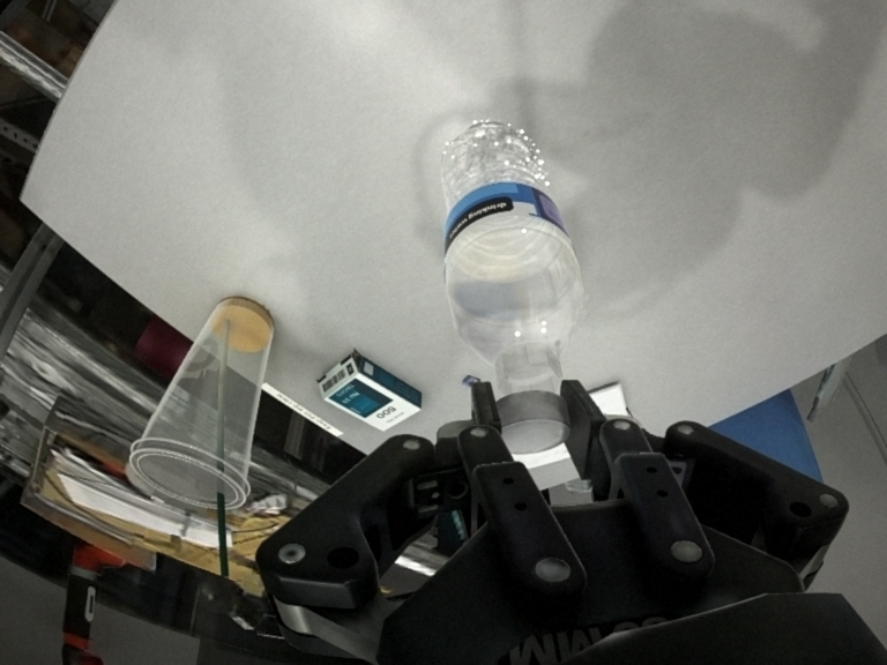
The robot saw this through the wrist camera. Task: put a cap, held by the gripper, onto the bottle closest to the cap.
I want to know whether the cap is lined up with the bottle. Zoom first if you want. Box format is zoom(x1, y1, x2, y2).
zoom(470, 320, 610, 460)
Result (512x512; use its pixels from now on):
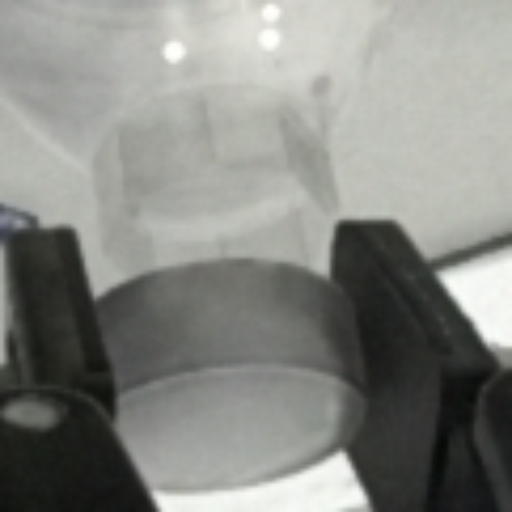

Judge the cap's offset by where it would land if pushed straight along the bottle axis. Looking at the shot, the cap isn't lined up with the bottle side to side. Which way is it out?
Left

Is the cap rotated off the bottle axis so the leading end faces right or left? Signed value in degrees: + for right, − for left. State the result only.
1

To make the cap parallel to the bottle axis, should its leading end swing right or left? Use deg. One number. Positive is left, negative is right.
1

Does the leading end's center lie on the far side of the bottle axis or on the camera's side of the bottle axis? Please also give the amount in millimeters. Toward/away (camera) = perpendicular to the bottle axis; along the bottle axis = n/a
far side, 6 mm

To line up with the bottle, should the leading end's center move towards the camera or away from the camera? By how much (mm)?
towards, 6 mm

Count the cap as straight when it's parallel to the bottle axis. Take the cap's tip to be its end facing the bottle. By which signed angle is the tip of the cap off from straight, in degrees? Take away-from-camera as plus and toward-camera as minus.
-6°
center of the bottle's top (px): (221, 233)
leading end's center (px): (208, 330)
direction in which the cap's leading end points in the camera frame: [-0.01, -0.78, 0.62]
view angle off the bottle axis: 53°
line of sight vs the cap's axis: 62°
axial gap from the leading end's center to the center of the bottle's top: 7 mm
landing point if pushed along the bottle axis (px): (200, 274)
